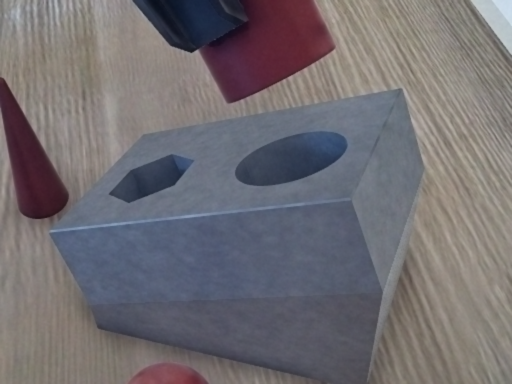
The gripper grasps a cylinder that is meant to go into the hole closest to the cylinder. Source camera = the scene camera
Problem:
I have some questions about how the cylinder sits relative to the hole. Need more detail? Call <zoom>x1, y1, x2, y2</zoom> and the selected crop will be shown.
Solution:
<zoom>160, 0, 440, 280</zoom>
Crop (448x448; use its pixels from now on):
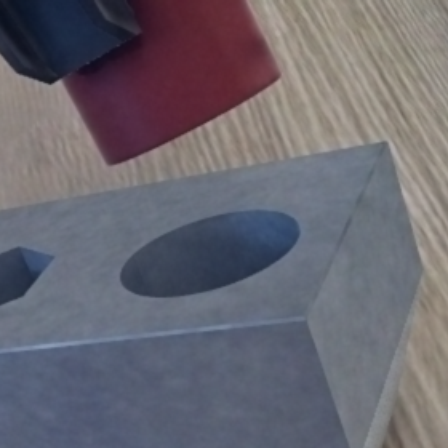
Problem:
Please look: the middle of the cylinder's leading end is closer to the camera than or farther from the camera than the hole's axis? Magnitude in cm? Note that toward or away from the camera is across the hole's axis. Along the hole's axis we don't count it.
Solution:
Closer, 0.56 cm
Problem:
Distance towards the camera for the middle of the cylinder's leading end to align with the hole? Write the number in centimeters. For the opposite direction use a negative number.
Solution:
-0.56
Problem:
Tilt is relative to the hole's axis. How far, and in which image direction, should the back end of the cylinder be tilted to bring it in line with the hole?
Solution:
8° to the right
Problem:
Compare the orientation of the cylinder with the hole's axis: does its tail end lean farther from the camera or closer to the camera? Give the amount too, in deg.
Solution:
Farther, 13 deg
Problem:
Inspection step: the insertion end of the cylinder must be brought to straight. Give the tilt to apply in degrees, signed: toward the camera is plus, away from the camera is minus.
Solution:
-13°
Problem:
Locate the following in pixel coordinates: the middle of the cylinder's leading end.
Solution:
(194,122)
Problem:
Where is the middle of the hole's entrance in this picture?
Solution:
(208,252)
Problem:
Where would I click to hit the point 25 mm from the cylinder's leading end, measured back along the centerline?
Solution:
(136,11)
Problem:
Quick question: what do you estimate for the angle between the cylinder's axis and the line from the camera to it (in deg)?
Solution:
84 deg
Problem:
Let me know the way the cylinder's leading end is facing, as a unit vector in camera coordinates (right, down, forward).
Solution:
[0.47, 0.86, 0.22]
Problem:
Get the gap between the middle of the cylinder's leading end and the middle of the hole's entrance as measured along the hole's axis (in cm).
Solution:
3.09 cm
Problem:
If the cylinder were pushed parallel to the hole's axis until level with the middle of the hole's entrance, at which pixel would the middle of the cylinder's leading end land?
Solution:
(240,251)
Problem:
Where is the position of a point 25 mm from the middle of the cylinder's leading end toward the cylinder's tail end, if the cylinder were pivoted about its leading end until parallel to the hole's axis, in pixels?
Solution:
(152,6)
